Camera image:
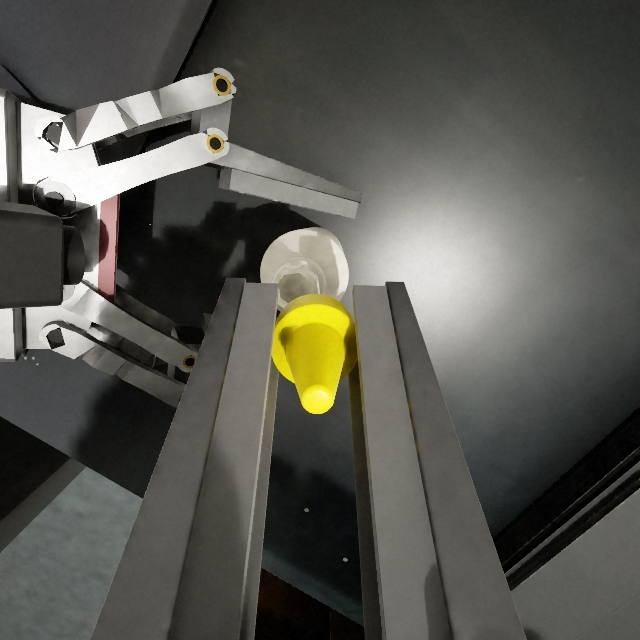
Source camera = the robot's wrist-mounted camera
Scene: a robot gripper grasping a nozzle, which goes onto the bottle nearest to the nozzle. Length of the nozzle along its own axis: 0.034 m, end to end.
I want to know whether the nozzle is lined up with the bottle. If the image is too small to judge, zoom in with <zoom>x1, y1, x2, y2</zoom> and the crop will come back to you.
<zoom>200, 240, 410, 450</zoom>
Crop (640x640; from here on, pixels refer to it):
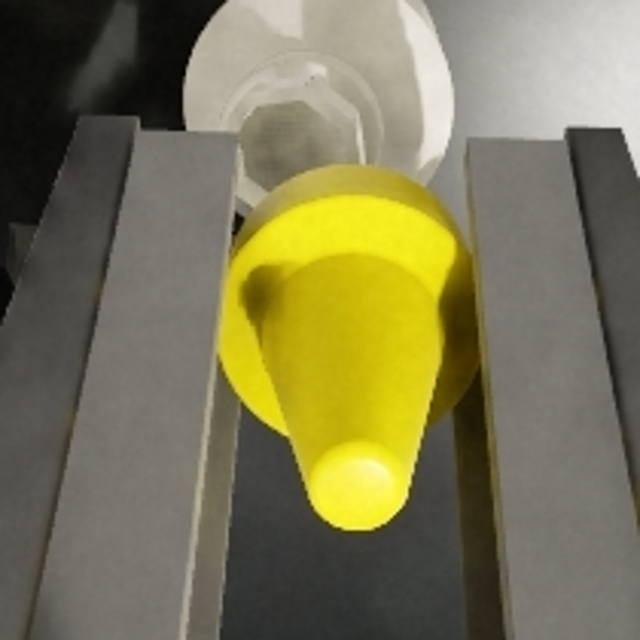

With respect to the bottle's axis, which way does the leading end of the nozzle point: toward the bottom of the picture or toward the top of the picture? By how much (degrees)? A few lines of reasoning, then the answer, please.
Leading end at [350, 279]
30 mm back along its center line: [356, 455]
If it were straight, that would be at [322, 448]
The difference has a component of 6.6 px toward the bottom of the picture
At about 16.4 px/mm, that's 6.6 / 16.4 = 0.4 mm
Its back end leans asin(0.4 / 30) = 1° that way, so its leading end points toward the top of the picture
So: Up, 1°

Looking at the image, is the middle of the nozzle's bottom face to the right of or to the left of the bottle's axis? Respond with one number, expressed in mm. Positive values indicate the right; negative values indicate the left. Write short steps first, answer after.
Leading end at [350, 279], bottle at [286, 161]
Gap along the axis ≈ 19.1 mm
Pushed straight on, it lands at [359, 220]
Its miss has a component of 72.5 px to the right
Scale that way ≈ 10.04 px/mm
Offset = 72.5 / 10.04 = 7.2 mm
So: 7.2

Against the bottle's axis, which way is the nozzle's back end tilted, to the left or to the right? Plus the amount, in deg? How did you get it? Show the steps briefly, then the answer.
Leading end at [350, 279]
30 mm back along its center line: [356, 455]
If it were straight, that would be at [322, 448]
The difference has a component of 34.0 px to the right
At about 18.08 px/mm, that's 34.0 / 18.08 = 1.9 mm
Its back end leans asin(1.9 / 30) = 4° that way, so its leading end points to the left
So: Right, 4°

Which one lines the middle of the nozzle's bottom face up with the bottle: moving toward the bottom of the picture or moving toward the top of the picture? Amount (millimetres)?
Up, 6.0 mm

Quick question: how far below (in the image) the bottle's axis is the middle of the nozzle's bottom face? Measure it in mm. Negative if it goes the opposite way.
6.0

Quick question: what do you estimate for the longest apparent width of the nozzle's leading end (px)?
242 px

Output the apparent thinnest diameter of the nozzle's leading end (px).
228 px

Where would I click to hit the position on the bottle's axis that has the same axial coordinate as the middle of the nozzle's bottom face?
[261, 208]
